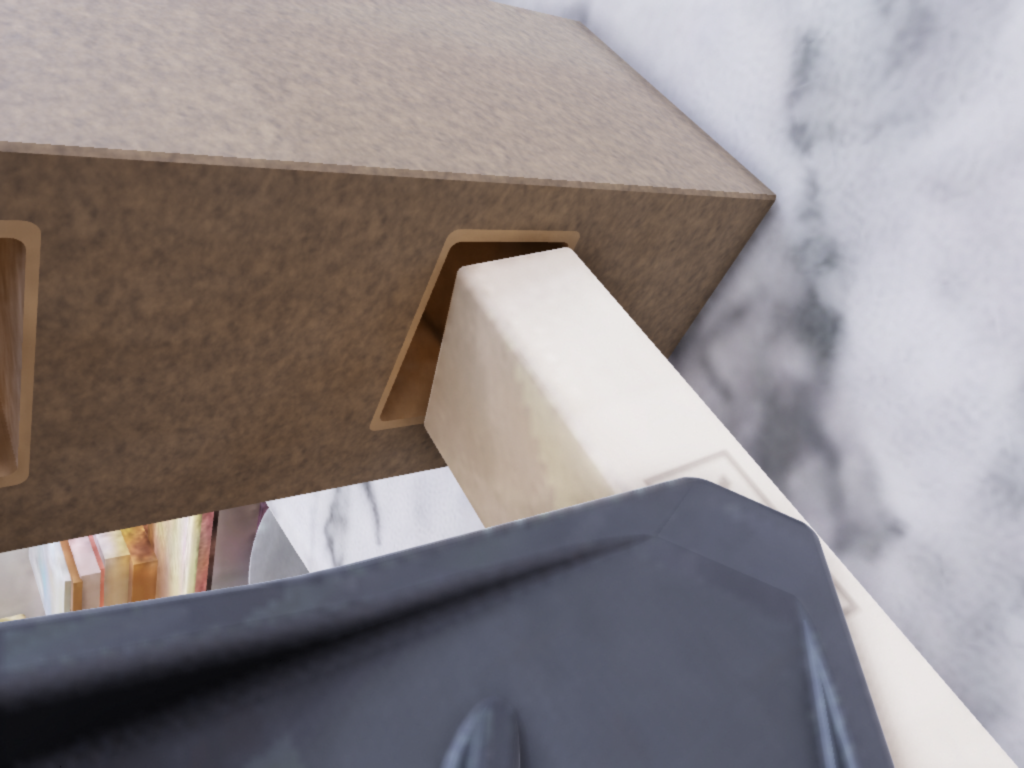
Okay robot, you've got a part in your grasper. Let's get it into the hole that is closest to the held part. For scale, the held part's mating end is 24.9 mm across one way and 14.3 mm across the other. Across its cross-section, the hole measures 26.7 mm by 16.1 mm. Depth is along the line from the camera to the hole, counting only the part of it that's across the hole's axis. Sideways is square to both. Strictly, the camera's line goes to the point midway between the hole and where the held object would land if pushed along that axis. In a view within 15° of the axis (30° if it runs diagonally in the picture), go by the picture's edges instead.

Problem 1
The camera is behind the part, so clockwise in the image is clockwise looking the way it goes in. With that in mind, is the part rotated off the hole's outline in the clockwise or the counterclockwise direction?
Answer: It's rotated off in the counterclockwise direction.
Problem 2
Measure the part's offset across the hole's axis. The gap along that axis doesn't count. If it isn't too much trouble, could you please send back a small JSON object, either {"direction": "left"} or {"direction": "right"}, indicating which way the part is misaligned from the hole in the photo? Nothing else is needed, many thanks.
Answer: {"direction": "right"}
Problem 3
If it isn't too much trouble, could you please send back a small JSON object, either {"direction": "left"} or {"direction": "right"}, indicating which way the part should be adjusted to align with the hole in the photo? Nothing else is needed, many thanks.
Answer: {"direction": "left"}
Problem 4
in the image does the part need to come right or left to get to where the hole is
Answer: left
